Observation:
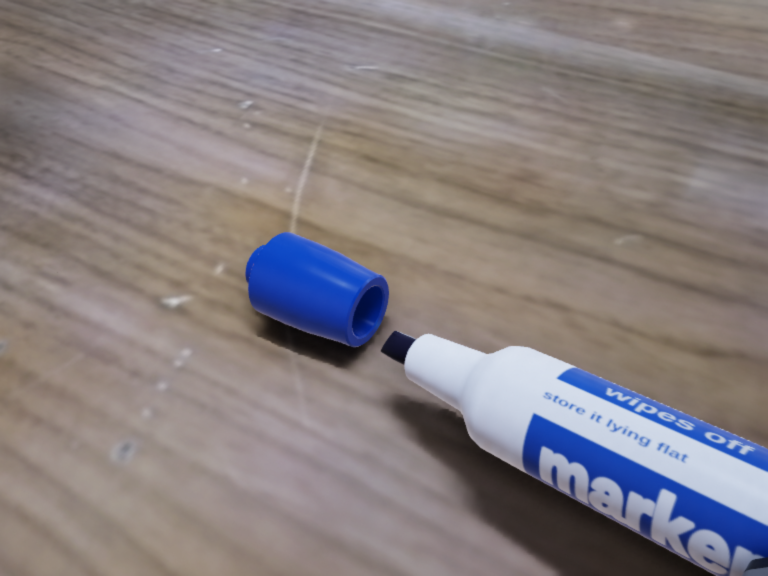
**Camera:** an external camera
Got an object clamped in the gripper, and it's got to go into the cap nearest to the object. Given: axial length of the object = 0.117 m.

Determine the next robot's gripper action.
Swing the object's back end 11 deg away from the camera, pivoting on its leading end. Move the object 5 mm up in the image and 9 mm away from the camera. Then guide it straight in.
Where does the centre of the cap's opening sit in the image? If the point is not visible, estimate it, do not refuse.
[368, 311]
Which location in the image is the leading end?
[382, 343]
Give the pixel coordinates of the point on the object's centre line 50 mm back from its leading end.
[635, 467]
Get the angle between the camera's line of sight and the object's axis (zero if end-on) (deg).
55 deg
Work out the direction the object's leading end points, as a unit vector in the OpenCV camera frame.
[-0.74, -0.32, 0.60]
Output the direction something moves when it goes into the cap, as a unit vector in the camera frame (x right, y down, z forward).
[-0.83, -0.34, 0.44]
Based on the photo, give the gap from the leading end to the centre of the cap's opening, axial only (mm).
9 mm
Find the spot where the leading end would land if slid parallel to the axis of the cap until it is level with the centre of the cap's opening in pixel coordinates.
[340, 325]
